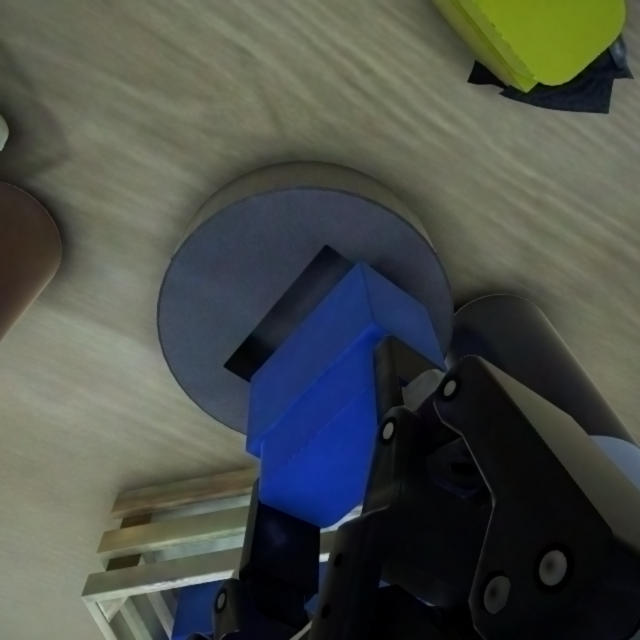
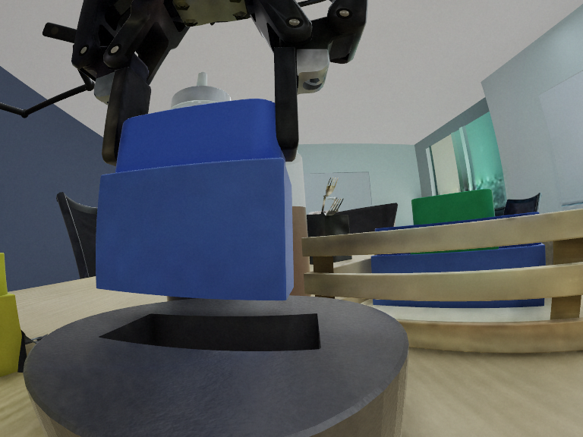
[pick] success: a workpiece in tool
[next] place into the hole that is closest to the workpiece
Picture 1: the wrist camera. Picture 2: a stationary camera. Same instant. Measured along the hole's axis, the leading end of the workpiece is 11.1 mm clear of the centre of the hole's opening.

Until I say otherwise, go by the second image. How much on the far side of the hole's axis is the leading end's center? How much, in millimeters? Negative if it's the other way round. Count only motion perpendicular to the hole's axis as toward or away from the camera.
10

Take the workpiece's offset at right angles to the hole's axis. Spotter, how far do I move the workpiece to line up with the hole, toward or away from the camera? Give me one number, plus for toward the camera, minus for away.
+10 mm

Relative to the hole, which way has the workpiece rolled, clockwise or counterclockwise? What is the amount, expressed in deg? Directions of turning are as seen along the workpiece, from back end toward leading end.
Clockwise, 1°

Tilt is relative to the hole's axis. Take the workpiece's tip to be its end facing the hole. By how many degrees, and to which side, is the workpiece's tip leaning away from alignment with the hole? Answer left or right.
4 degrees, left

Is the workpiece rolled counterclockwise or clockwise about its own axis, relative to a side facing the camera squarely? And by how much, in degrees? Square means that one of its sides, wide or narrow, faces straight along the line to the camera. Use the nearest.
Clockwise, 24°

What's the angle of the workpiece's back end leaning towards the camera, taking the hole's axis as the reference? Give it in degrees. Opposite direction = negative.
-2

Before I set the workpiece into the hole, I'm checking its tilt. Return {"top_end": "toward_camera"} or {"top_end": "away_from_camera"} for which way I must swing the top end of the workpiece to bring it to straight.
{"top_end": "toward_camera"}

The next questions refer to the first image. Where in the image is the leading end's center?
[335, 344]

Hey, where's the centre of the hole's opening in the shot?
[306, 331]

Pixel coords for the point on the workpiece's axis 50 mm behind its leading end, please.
[346, 441]

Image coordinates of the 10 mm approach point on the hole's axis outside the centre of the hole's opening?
[306, 345]

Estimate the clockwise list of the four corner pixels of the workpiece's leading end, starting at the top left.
[360, 259], [426, 307], [314, 416], [249, 378]

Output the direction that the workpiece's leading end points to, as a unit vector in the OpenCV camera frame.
[-0.05, -0.54, 0.84]

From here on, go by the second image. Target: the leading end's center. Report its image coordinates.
[196, 290]

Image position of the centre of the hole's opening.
[211, 330]

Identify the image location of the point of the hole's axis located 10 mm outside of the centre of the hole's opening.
[208, 298]

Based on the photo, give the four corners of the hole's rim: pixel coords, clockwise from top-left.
[97, 337], [150, 313], [317, 313], [321, 349]

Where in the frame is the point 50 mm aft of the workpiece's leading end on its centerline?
[199, 145]

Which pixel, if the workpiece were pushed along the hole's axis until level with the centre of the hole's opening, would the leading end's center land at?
[199, 322]

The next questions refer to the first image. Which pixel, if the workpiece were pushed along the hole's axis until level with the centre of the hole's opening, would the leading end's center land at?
[334, 329]
